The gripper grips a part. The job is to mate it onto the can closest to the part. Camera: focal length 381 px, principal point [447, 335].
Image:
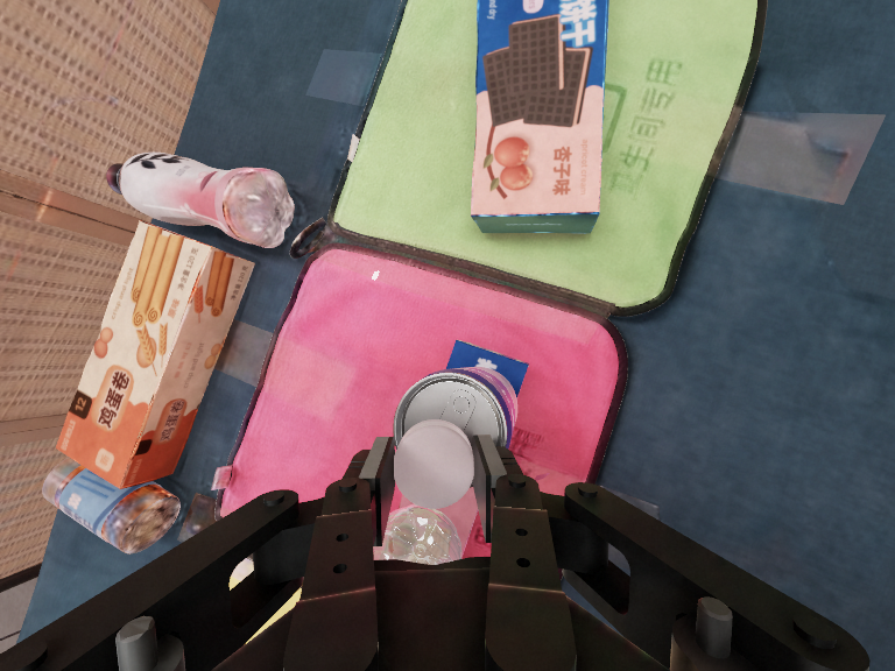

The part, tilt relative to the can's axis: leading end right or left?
Left
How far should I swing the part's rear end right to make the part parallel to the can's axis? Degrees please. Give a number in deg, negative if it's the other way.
-13
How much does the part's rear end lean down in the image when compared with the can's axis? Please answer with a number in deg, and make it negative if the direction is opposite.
+1
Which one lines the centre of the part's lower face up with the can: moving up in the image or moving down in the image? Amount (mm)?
Up, 11 mm
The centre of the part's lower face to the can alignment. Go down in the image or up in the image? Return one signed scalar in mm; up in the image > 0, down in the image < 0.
+11
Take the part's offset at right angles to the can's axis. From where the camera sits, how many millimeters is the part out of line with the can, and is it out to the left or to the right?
5 mm, to the left
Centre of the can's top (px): [449, 430]
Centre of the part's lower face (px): [434, 457]
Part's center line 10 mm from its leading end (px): [434, 464]
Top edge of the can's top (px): [449, 380]
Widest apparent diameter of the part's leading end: 77 px
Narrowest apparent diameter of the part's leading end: 76 px
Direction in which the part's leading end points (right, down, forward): [-0.01, 0.05, 1.00]
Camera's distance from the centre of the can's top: 17.4 cm
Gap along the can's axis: 7 mm
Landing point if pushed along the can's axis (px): [438, 453]
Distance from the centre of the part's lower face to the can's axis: 12 mm
